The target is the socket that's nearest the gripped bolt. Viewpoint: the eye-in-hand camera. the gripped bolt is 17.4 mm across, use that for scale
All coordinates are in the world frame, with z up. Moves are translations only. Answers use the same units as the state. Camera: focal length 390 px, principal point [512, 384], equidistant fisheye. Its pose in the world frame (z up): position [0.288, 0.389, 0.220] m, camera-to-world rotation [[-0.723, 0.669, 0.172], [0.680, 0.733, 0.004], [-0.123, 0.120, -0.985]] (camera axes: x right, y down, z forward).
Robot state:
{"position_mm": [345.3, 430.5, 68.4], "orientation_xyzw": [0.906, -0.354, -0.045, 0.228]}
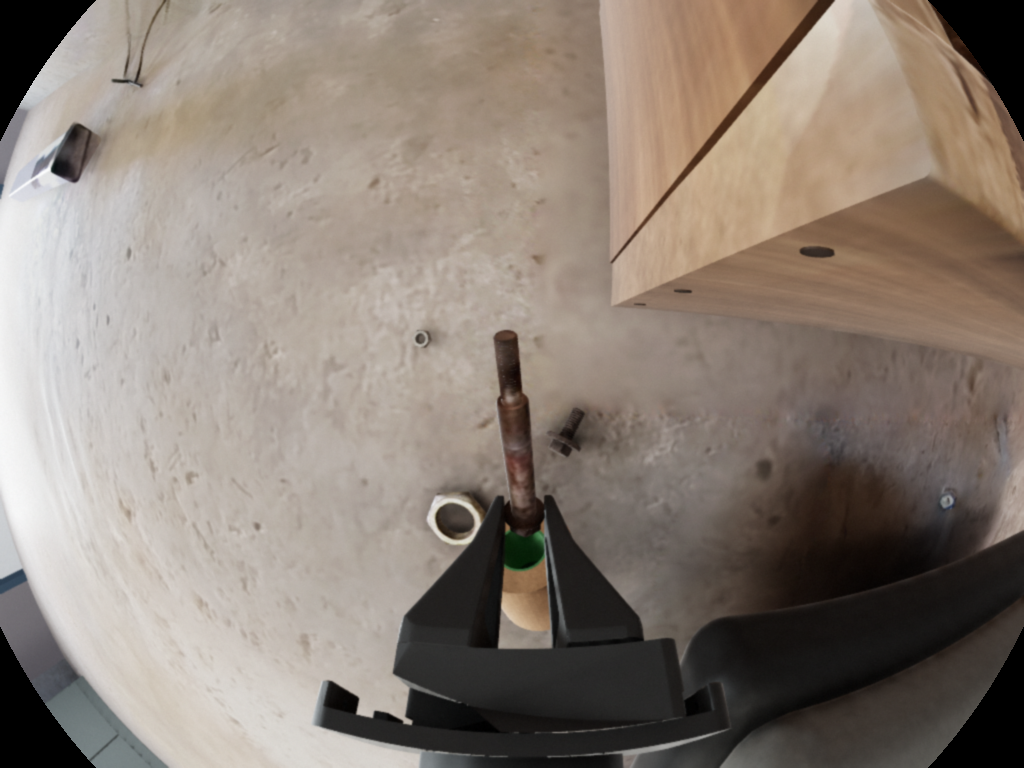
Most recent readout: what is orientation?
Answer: [0.906, -0.354, -0.045, 0.228]

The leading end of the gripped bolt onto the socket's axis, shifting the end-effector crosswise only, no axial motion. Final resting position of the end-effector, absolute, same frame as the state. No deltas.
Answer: [350.2, 427.3, 68.5]
